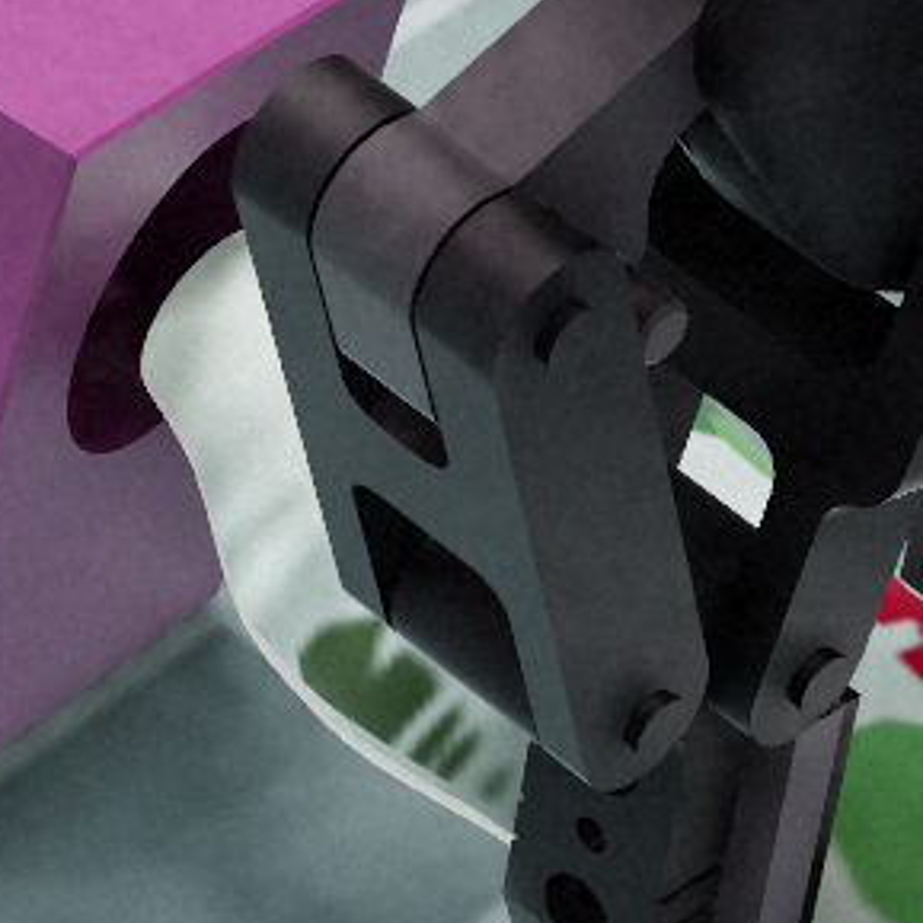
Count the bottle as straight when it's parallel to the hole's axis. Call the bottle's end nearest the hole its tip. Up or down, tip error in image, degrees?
Up 6.7°
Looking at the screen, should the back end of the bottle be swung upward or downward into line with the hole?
upward
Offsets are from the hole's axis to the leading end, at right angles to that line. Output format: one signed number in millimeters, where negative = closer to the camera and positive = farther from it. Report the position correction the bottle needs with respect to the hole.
-3
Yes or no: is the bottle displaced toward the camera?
No
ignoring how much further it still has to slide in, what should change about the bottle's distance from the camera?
make it closer
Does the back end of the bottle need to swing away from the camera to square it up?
Yes
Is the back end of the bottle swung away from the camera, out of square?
No
